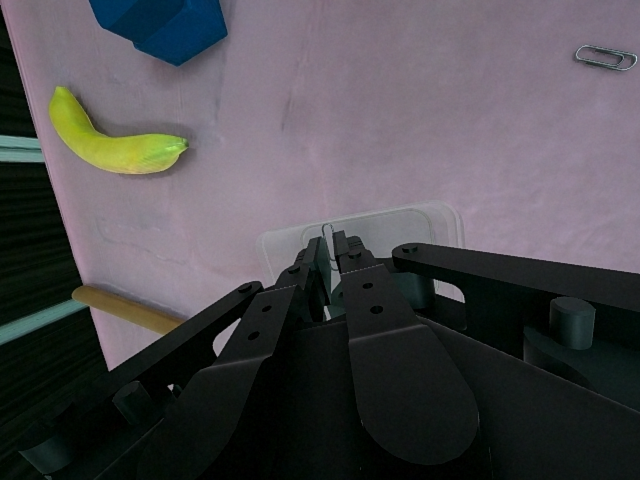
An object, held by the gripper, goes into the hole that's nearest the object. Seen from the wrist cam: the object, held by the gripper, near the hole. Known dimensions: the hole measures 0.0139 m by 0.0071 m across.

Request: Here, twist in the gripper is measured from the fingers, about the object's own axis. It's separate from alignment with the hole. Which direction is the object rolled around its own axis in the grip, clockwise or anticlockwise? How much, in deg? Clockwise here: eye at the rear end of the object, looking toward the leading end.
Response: Can't tell exactly from this view: probably between 9.0 degrees clockwise and 26.0 degrees anticlockwise. I'd look again from closer, or from another side.
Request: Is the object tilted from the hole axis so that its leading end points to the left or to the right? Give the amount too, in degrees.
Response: 4.5 degrees left
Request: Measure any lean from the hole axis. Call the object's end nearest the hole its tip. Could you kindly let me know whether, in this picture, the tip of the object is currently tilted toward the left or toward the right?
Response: The tip is tilted toward the left.
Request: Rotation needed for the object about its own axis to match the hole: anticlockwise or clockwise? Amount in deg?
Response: Hard to tell from this view: probably between 49.0 degrees clockwise and 15.0 degrees clockwise. I'd look again from closer, or from another side.
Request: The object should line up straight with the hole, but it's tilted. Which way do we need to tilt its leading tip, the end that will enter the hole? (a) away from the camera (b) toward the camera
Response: a
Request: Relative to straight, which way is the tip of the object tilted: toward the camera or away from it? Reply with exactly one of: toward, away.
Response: toward
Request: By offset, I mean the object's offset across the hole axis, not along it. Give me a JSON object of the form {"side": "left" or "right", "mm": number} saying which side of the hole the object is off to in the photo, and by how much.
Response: {"side": "left", "mm": 2.1}
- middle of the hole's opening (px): (349, 293)
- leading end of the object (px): (337, 270)
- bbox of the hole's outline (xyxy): [338, 289, 360, 297]
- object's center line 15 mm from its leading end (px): (331, 245)
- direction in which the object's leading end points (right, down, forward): [0.25, 0.97, -0.01]
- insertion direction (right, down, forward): [0.33, 0.93, 0.19]
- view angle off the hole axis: 63.3 degrees
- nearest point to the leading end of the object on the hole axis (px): (340, 268)
